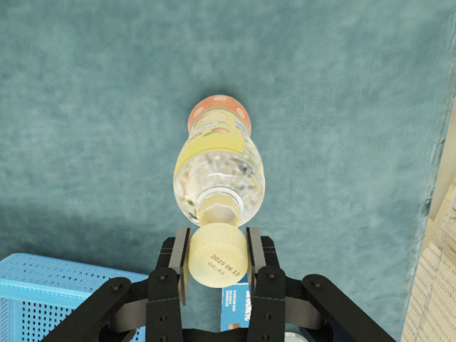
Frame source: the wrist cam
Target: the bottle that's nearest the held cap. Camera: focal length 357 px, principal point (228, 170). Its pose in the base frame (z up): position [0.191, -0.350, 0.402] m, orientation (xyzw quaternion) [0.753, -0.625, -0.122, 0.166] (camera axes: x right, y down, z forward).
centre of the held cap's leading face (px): (218, 245)
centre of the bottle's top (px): (219, 221)
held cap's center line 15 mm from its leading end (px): (218, 265)
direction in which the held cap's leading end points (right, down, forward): [-0.02, -0.48, 0.88]
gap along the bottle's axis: 24 mm
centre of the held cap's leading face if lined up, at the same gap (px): (219, 244)
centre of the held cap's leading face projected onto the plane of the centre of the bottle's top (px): (218, 222)
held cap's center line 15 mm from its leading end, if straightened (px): (218, 263)
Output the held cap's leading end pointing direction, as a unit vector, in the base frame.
[0.09, 0.01, -1.00]
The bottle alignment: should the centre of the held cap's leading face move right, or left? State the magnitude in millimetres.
right, 1 mm
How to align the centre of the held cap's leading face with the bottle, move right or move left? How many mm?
right, 1 mm
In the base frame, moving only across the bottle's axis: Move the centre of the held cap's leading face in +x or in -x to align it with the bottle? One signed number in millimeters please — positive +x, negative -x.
0
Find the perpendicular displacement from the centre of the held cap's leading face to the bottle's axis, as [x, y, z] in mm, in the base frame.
[0.3, -0.5, 0.0]
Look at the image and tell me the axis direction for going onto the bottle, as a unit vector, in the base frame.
[0.00, 0.00, -1.00]
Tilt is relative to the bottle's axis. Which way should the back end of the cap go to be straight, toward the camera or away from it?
Toward the camera, by 5°.
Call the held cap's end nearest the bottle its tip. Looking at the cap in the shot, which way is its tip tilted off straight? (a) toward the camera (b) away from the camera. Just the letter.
a
